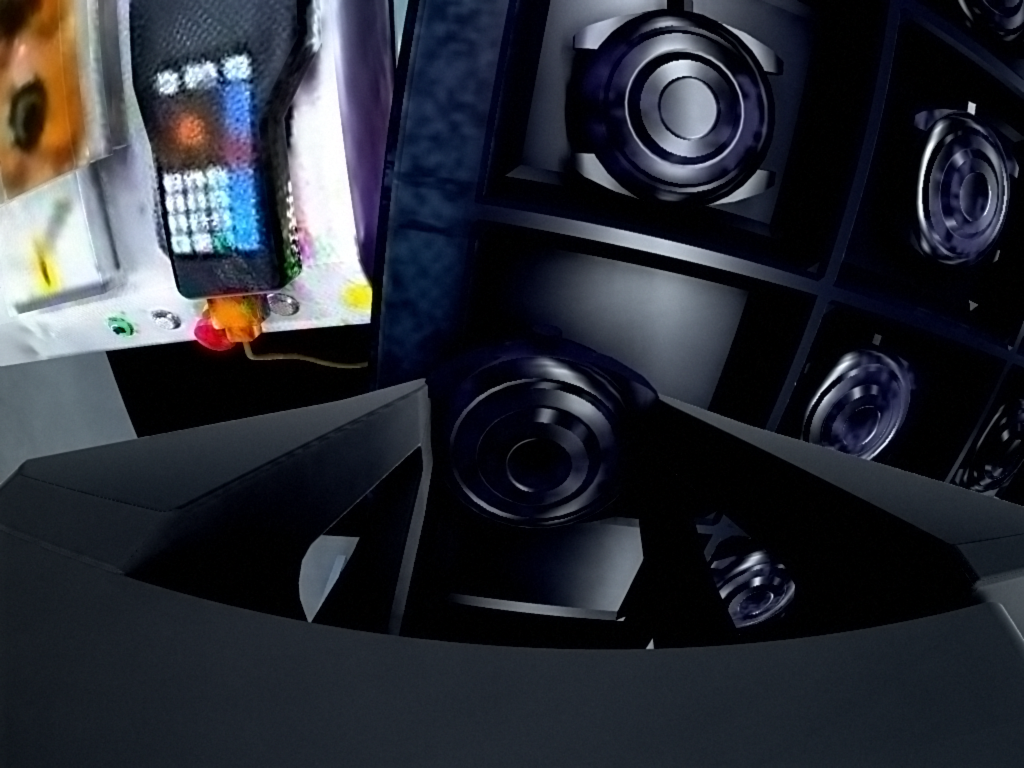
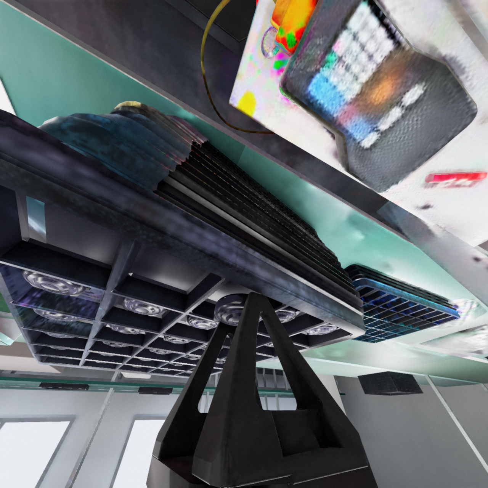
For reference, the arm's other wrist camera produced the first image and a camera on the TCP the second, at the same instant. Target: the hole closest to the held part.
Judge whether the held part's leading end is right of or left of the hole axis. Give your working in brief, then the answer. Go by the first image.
Leading end at (537, 426), hole at (621, 400)
Gap along the axis ≈ 4.1 mm
Pushed straight in, it lands at (537, 416)
Its miss has a component of 85.4 px left
Scale that way ≈ 4.97 px/mm
Offset = 85.4 / 4.97 = 17.2 mm
Final answer: left
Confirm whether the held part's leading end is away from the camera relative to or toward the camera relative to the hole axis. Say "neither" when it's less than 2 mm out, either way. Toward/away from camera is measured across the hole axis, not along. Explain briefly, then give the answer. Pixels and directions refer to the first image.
The first image: leading end at (537, 426), hole at (621, 400)
The second image: leading end at (240, 305), hole at (235, 309)
Let g be the gap along the axis, d the offset away from the first image's camera, and s the offset to the right in the first image
s ≈ -17.2 mm
In the first image it looks 0.2 mm out along the axis: 0.52 g + 0.84 d + 0.13 s = 0.2
In the second image it looks -3.2 mm out along the axis: 0.91 g - 0.1 d + 0.4 s = -3.2
Solving: g = 4.1 mm, d = 0.4 mm
Final answer: neither
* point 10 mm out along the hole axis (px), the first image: (629, 427)
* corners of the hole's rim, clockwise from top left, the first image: (473, 220), (815, 296), (716, 525), (437, 490)
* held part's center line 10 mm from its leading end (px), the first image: (537, 457)
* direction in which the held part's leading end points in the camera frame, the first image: [0.04, -0.47, 0.88]
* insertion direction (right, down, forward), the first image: [0.03, -0.47, 0.88]
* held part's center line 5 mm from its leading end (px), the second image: (240, 311)
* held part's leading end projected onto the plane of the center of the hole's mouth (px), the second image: (240, 300)
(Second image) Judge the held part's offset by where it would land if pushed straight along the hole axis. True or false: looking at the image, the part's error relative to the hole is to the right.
True
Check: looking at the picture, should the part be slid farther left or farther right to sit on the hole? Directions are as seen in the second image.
Farther left
